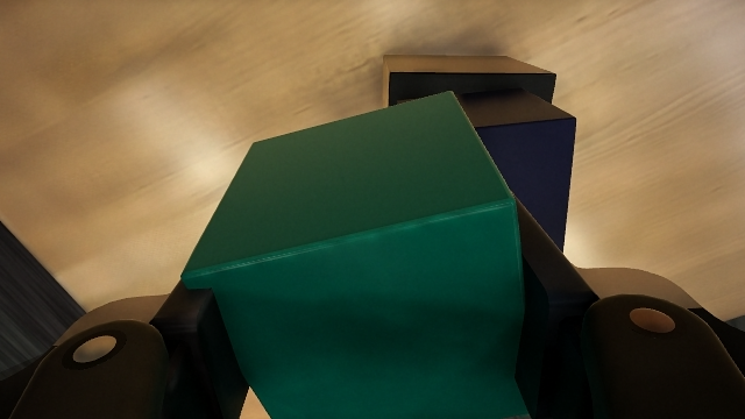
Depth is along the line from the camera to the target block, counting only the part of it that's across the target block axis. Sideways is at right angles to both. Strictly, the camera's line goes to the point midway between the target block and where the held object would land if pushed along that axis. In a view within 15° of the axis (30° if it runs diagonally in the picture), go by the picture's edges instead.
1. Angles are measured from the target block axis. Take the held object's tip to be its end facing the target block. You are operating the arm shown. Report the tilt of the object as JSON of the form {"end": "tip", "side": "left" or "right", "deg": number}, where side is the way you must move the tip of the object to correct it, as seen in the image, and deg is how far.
{"end": "tip", "side": "left", "deg": 2.6}
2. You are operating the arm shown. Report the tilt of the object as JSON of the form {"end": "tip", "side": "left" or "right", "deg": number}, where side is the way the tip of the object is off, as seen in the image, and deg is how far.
{"end": "tip", "side": "right", "deg": 2.6}
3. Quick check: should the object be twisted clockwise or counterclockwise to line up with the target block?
clockwise
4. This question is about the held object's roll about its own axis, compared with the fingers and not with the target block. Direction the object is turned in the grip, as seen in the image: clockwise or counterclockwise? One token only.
counterclockwise
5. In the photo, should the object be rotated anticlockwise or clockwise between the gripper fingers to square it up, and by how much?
It should be rotated 11.2° clockwise between the fingers.
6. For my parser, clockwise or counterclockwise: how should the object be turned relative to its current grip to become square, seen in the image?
clockwise
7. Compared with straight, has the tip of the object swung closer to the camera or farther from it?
closer
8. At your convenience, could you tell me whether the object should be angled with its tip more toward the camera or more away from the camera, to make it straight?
Away
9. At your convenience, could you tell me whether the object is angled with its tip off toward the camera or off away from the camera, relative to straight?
Toward
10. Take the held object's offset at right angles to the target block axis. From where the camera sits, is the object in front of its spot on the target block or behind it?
in front
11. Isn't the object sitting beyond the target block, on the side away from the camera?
No
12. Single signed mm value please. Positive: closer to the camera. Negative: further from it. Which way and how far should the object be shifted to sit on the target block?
-26.5
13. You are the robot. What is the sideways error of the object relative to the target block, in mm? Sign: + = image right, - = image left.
-28.6 mm
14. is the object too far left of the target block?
yes
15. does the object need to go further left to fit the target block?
no
